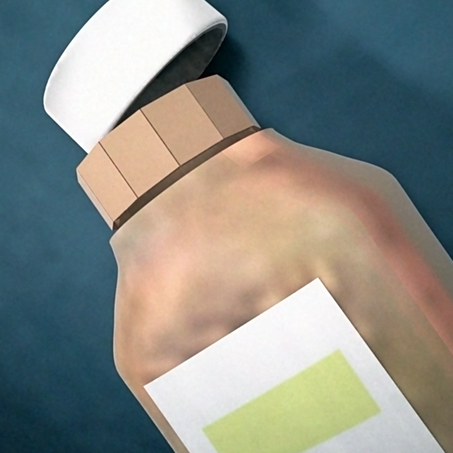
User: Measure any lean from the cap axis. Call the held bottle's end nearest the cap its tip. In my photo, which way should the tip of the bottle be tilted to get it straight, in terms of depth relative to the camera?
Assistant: Toward the camera
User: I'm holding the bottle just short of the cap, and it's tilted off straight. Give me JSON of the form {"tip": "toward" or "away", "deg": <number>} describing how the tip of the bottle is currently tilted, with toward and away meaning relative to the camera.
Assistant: {"tip": "away", "deg": 6}
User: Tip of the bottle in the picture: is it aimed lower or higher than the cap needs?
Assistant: higher
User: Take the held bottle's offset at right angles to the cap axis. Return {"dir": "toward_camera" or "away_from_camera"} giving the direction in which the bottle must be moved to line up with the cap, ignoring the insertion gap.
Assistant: {"dir": "away_from_camera"}
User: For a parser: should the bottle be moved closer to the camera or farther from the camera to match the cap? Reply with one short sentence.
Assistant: It should be moved farther from the camera.
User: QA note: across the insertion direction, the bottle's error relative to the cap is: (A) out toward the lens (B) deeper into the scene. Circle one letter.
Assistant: A
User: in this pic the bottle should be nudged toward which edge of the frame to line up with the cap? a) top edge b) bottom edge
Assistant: a
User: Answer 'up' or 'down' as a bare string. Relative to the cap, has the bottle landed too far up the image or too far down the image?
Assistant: down
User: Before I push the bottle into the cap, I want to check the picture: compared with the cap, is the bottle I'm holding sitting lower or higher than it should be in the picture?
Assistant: lower
